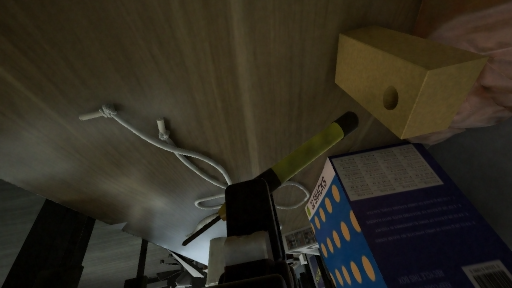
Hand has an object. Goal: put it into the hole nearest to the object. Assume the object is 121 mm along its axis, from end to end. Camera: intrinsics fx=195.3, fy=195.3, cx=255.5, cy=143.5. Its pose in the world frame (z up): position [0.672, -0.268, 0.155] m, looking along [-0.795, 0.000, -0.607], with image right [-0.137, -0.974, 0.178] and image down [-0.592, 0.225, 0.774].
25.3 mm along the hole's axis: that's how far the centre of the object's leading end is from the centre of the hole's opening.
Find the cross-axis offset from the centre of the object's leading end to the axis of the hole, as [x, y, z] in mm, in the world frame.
[3.2, 0.0, -6.5]
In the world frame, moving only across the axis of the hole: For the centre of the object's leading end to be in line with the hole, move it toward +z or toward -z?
-z
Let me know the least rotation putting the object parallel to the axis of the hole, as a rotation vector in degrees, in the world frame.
[-21, 0, -4]
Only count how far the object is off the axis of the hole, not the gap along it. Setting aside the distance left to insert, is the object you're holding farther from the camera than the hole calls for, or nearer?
Nearer
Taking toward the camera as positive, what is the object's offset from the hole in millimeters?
1.7 mm
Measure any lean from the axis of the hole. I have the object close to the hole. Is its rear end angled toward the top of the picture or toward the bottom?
Bottom
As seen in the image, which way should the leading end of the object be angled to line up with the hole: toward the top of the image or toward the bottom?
bottom
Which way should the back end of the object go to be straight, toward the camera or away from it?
Away from the camera, by 11°.
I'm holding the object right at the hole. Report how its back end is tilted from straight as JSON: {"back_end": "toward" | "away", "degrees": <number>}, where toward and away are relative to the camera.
{"back_end": "toward", "degrees": 11}
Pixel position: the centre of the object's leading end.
(353, 118)
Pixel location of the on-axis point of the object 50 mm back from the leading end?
(287, 163)
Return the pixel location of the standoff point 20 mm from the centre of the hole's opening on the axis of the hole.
(358, 105)
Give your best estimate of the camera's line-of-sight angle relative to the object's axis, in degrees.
55°
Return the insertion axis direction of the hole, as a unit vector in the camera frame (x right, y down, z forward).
[0.97, -0.22, 0.00]
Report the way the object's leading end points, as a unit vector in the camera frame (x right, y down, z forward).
[0.83, -0.53, 0.17]
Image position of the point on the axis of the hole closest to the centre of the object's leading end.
(350, 107)
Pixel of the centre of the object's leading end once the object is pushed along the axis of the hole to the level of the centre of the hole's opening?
(394, 109)
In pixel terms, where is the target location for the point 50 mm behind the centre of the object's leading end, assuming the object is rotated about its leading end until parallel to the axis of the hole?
(273, 137)
